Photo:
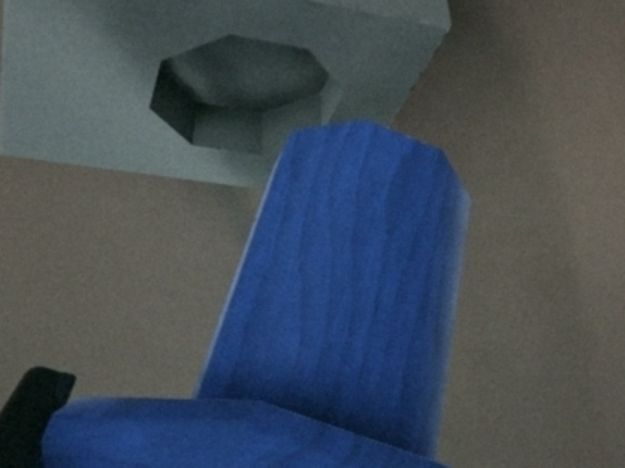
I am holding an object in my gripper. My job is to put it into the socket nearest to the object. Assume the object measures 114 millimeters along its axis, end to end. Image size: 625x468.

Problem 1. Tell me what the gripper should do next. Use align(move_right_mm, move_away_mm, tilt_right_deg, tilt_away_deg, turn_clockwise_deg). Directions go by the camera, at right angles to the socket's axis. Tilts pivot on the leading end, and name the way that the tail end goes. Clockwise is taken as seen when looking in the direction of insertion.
align(-22.7, -1.6, 15, 2, 0)
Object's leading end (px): (369, 183)
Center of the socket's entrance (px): (246, 100)
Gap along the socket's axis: 18 mm
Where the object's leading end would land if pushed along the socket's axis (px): (364, 103)
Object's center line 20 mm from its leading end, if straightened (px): (377, 287)
